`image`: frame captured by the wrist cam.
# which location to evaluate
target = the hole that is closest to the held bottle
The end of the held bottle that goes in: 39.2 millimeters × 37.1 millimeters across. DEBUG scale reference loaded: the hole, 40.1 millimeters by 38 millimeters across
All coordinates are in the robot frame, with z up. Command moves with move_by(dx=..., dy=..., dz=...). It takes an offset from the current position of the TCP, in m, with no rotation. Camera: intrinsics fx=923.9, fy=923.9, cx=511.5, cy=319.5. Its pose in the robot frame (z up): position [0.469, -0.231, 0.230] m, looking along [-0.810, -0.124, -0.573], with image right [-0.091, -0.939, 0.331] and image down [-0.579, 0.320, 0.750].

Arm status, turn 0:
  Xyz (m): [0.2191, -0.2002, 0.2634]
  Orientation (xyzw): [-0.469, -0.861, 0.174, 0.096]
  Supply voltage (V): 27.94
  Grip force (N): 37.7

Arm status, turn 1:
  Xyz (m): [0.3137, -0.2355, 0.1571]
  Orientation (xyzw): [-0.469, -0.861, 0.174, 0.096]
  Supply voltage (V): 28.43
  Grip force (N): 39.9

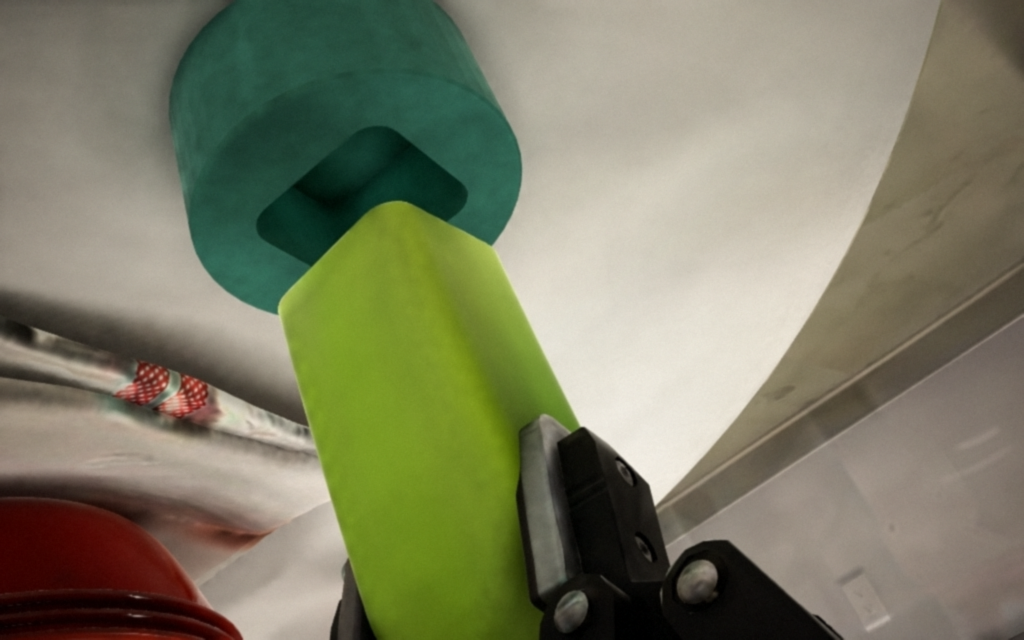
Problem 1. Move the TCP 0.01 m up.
move_by(dx=0.0000, dy=0.0000, dz=0.0100)

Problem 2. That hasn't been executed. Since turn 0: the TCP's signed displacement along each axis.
[0.0946, -0.0353, -0.1063]

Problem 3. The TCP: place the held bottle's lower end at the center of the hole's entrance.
move_by(dx=-0.0015, dy=-0.0002, dz=-0.0232)
